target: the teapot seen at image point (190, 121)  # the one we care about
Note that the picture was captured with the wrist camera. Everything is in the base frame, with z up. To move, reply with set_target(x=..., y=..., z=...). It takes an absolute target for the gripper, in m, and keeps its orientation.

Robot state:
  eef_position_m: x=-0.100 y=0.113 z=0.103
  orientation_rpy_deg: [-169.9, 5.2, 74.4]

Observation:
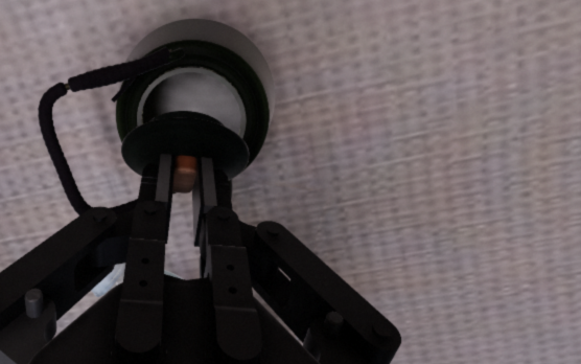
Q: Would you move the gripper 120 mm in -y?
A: set_target(x=-0.100, y=-0.007, z=0.103)

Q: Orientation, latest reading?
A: [-169.9, 5.2, 74.4]
